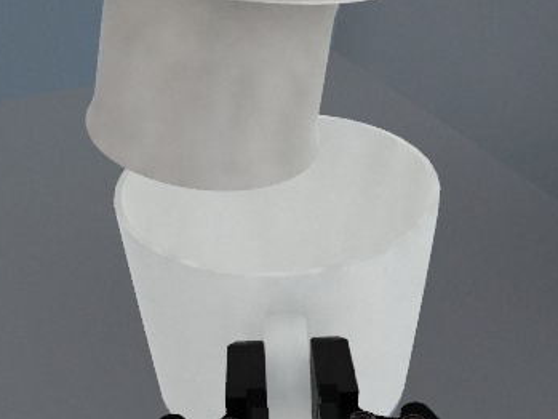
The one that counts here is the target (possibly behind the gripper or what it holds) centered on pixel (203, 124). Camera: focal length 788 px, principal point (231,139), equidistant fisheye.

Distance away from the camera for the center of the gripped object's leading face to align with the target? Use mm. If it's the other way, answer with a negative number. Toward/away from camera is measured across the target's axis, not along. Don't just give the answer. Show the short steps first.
Leading end at (276,180), target at (203,124)
Gap along the axis ≈ 16.8 mm
Pushed straight on, it lands at (286,128)
Its miss has a component of 9.6 px away from the camera
Scale that way ≈ 1.8 px/mm
Offset = 9.6 / 1.8 = 5.3 mm
Final answer: -5.3
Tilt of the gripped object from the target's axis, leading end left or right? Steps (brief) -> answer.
Leading end at (276,180)
50 mm back along its center line: (280,319)
If it were straight, that would be at (251,312)
The difference has a component of 30.1 px right
At about 3.18 px/mm, that's 30.1 / 3.18 = 9.5 mm
Its tail end leans asin(9.5 / 50) = 11° that way, so its leading end points left
Final answer: Left
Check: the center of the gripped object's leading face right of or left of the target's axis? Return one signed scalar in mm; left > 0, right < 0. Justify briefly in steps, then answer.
Leading end at (276,180), target at (203,124)
Gap along the axis ≈ 16.8 mm
Pushed straight on, it lands at (286,128)
Its miss has a component of 82.5 px right
Scale that way ≈ 3.77 px/mm
Offset = 82.5 / 3.77 = 21.9 mm
Final answer: -21.9
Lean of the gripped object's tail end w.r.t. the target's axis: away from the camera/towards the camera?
Towards
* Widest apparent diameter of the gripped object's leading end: 325 px
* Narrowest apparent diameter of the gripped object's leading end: 162 px
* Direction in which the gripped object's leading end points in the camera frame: [-0.06, -0.90, -0.44]
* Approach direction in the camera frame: [0.13, -0.86, -0.49]
